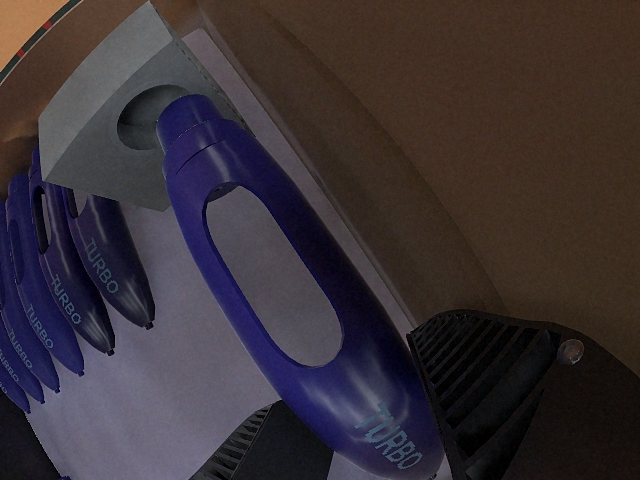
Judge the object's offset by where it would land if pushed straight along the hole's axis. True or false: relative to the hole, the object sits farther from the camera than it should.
True

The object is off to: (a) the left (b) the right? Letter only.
b

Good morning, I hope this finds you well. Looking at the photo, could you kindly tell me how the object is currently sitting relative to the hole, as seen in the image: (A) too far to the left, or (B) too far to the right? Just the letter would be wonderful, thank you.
B
